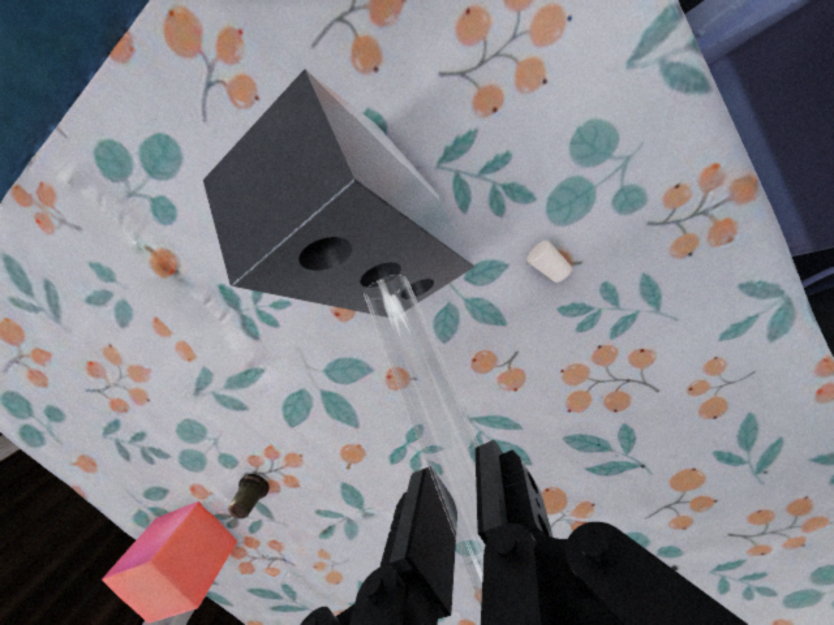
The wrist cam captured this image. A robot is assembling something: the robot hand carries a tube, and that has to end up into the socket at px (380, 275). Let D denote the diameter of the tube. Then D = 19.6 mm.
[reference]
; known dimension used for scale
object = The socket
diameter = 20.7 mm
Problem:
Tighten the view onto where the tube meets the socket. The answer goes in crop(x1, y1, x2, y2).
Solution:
crop(300, 160, 580, 440)
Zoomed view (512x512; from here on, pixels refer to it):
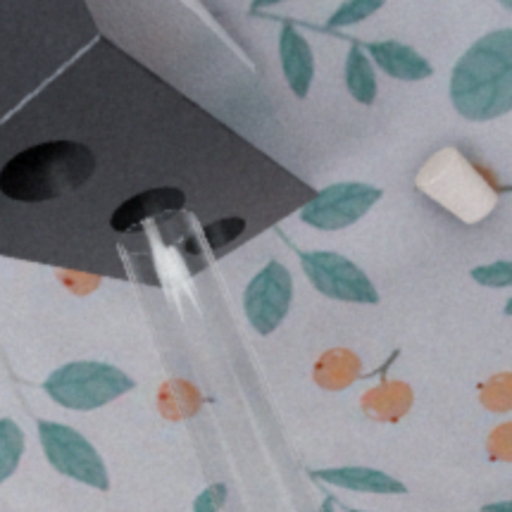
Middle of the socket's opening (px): (148, 210)
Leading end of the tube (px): (157, 233)
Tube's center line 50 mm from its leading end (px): (239, 437)
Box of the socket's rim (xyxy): [110, 186, 184, 232]
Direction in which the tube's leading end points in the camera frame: [-0.37, -0.87, 0.33]
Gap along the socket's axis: 13.2 mm
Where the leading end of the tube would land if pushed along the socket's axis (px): (137, 186)
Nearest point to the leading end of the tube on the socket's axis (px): (166, 253)
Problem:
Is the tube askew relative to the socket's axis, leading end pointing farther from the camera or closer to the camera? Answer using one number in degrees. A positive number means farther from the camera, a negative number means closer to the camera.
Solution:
0
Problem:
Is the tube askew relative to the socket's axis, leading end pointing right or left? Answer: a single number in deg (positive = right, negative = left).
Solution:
1
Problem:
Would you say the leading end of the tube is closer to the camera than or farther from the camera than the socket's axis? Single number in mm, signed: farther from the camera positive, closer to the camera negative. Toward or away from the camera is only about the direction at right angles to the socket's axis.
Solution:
-13.7
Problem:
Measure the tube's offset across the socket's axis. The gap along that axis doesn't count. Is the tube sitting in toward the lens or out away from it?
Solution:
in
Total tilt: 1°
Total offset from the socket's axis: 13.7 mm
